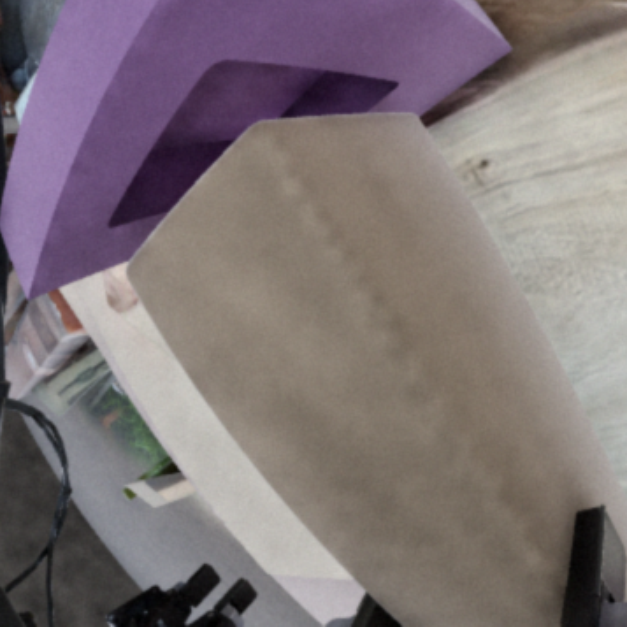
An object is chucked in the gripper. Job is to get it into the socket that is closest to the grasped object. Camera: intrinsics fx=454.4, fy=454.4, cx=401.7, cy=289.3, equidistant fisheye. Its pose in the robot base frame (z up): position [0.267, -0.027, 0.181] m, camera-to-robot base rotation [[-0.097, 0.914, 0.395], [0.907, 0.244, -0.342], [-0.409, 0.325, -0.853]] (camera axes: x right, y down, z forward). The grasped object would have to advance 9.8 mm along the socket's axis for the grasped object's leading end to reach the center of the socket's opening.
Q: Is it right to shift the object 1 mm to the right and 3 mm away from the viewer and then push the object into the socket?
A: No. Swing the object's back end 4° toward the viewer, pivoting on its leading end. Twist it 2° anticlockwise, as seen from its back end. Then make that move, and guide it straight in.
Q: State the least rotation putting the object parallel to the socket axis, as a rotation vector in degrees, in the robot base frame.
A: [2, -3, 2]
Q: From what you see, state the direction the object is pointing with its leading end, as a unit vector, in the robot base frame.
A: [-0.77, -0.63, 0.06]
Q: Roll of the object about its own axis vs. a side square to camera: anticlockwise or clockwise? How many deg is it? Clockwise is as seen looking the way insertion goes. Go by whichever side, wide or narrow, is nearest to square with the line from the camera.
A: anticlockwise, 35°
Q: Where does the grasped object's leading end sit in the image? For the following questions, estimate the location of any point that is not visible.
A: (280, 173)
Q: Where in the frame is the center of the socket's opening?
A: (264, 141)
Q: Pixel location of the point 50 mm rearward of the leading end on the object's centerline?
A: (396, 356)
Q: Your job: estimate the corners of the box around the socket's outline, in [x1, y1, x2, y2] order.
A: [104, 58, 402, 230]
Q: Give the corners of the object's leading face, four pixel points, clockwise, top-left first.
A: (254, 114), (413, 108), (291, 199), (118, 268)
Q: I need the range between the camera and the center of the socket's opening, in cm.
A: 11.1 cm
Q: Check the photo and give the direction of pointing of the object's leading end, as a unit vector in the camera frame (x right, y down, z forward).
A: [-0.53, -0.84, -0.14]
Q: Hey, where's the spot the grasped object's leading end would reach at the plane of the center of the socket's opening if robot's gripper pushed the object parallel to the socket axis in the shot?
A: (259, 139)
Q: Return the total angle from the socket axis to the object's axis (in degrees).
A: 4°
